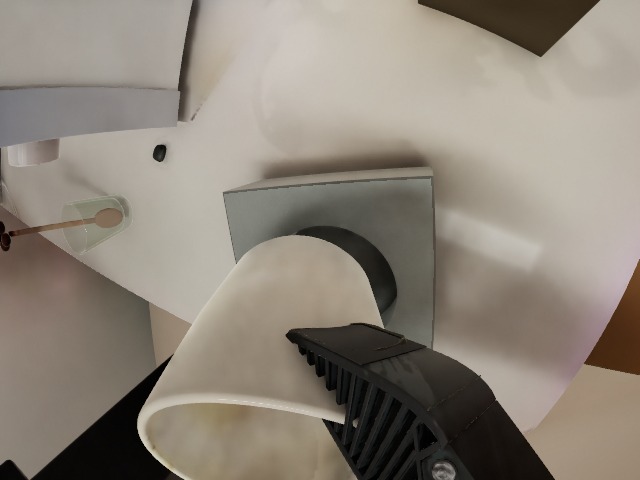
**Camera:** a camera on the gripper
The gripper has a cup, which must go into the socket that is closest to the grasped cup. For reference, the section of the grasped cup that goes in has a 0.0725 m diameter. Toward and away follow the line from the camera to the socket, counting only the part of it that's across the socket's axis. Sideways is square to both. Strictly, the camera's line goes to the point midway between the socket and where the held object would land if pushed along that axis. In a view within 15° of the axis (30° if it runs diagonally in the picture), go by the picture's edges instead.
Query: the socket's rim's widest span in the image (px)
134

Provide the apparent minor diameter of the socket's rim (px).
114

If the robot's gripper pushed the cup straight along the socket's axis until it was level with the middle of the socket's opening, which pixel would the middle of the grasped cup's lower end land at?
(315, 275)

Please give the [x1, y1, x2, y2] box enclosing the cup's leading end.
[236, 234, 367, 341]

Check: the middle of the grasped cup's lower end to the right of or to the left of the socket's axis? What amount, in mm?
10.9 mm left

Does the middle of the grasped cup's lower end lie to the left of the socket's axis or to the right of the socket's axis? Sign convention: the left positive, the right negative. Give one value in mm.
10.9

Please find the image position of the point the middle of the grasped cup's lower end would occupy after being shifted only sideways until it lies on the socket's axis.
(316, 310)

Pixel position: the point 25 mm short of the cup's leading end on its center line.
(294, 328)

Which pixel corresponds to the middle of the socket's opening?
(329, 291)

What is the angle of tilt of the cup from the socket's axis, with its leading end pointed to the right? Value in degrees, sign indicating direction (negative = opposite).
-17

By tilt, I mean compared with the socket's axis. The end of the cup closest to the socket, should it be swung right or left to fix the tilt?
It should be swung right.

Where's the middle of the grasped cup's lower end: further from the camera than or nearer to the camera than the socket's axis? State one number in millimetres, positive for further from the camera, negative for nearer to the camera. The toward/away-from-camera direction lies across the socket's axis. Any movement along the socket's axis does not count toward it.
-2.6

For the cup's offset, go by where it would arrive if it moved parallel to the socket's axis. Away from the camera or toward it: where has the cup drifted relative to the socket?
Toward it

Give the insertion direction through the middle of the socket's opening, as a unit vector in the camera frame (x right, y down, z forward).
[0.31, -0.30, 0.90]

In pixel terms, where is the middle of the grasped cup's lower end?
(300, 294)
